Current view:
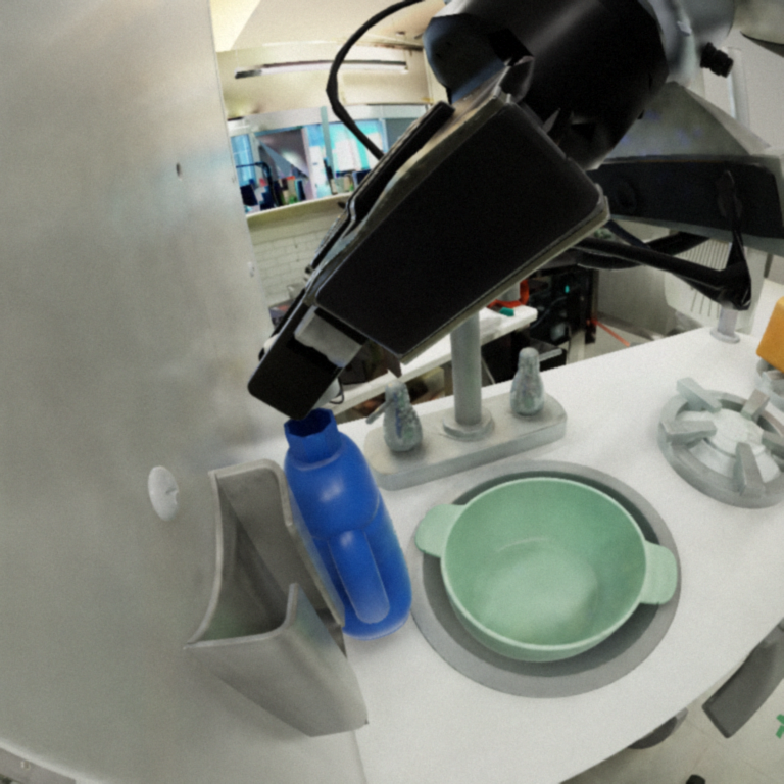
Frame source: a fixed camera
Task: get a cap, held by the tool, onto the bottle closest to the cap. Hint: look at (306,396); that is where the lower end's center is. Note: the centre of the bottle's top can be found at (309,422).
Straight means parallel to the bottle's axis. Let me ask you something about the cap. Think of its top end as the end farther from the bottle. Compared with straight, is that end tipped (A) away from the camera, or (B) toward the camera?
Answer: A
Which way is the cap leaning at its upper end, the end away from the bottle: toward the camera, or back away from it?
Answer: Back away from it
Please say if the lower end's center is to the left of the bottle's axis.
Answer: no
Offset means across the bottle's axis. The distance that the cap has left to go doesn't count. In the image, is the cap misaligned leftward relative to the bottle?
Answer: No
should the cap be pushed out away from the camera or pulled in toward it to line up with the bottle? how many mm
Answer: pulled in toward the camera, 6.2 mm
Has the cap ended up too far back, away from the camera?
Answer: Yes
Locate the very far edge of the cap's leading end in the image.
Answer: (302,383)
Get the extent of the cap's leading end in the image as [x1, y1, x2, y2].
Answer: [273, 380, 340, 415]
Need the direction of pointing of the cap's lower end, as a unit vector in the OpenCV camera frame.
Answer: [0.15, 0.87, 0.47]
